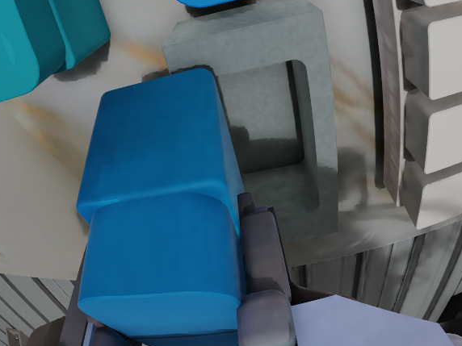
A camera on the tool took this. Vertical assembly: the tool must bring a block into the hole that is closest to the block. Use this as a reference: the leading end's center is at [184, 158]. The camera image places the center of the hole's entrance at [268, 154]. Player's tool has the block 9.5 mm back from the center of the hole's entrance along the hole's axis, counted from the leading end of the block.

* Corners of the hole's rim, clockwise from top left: [198, 79], [304, 57], [319, 210], [238, 224]
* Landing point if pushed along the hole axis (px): [187, 142]
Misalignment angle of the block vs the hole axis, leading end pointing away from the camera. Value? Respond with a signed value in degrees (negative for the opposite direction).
-12
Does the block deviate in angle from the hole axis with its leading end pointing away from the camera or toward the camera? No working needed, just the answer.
Toward
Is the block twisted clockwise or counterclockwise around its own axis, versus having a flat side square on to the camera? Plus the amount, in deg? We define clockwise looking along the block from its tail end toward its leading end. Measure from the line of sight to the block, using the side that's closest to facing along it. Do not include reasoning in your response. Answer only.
Counterclockwise, 15°
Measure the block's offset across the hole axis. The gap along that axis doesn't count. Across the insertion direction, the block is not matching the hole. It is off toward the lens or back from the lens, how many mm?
Toward the lens, 5.2 mm.
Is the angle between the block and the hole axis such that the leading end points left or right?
Left
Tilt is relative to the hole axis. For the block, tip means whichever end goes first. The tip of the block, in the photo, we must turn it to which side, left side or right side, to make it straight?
right
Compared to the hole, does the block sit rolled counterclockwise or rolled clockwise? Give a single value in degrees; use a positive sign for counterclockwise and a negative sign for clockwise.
-1
